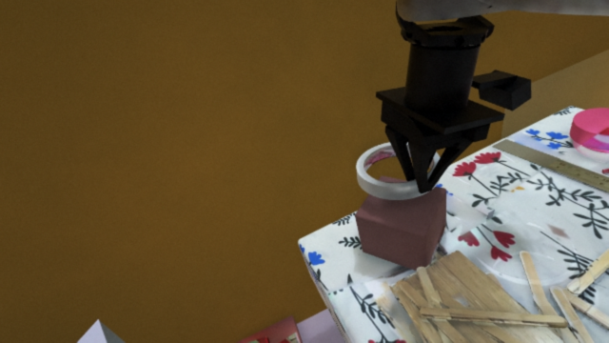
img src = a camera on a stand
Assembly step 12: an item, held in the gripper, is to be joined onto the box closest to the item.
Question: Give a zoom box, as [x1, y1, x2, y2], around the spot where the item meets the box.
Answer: [330, 120, 510, 300]
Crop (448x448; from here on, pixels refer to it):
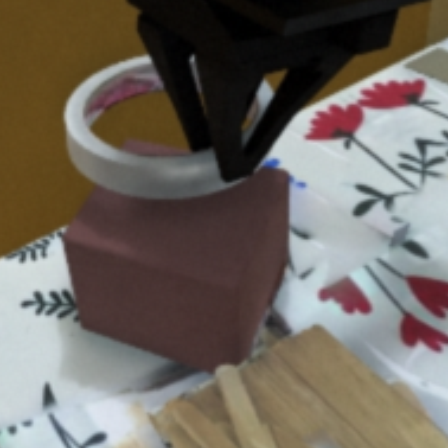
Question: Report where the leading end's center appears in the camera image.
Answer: (167, 135)
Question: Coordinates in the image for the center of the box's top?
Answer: (174, 202)
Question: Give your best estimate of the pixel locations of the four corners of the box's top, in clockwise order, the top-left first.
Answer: (126, 136), (290, 168), (235, 286), (59, 236)
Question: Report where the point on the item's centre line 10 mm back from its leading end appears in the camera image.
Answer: (167, 118)
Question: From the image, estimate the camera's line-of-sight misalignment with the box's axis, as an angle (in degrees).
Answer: 46
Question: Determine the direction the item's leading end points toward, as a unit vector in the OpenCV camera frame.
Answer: [0.17, 0.81, 0.57]
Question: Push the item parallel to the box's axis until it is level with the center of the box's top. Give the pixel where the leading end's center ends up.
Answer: (169, 155)
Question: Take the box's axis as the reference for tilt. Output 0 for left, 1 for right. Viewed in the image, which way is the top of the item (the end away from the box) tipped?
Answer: 1
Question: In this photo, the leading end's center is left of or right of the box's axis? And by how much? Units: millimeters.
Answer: 0 mm
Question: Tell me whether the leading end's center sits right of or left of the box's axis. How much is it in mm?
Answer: 0 mm
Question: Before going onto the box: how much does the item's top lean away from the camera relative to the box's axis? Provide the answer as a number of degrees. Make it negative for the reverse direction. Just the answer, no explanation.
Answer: 3
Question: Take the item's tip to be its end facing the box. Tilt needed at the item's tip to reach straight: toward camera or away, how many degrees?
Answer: Away, 3°
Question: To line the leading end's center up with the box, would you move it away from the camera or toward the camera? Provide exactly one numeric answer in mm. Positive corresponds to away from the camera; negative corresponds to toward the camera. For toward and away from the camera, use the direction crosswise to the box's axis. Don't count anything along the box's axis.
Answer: -34
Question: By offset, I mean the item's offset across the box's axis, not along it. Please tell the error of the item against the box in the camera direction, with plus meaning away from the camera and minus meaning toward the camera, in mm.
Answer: +34 mm
